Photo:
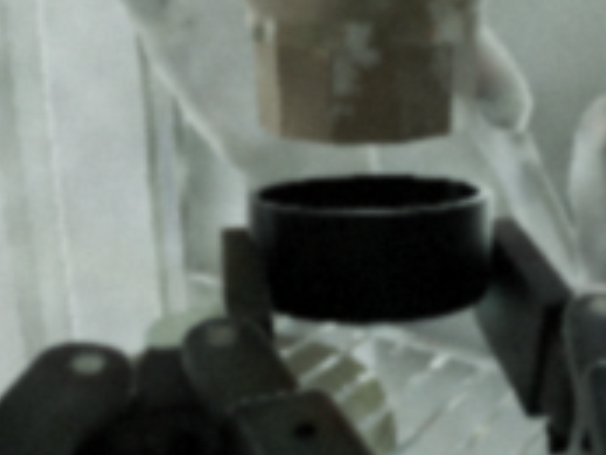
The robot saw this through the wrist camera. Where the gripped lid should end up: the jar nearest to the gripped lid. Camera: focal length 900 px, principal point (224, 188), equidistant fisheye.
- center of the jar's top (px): (367, 116)
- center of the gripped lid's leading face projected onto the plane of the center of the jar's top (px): (367, 119)

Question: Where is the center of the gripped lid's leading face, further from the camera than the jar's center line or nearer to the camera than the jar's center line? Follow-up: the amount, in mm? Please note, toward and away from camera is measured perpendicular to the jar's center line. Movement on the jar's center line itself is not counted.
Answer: Unclear from this view: probably between 7.0 mm nearer and 4.0 mm further. I'd look again from closer, or from another side.

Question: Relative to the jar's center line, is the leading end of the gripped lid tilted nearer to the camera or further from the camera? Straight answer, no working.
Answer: further

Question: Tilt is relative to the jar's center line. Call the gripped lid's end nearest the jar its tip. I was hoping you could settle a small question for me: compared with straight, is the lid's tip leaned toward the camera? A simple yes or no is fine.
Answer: No
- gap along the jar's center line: 13.4 mm
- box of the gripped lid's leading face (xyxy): [245, 174, 492, 212]

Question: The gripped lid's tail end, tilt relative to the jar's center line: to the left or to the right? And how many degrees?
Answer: 0°
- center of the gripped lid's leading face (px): (368, 191)
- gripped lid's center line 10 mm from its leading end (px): (369, 245)
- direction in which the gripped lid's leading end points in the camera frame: [-0.04, -0.99, -0.15]
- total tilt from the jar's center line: 11°
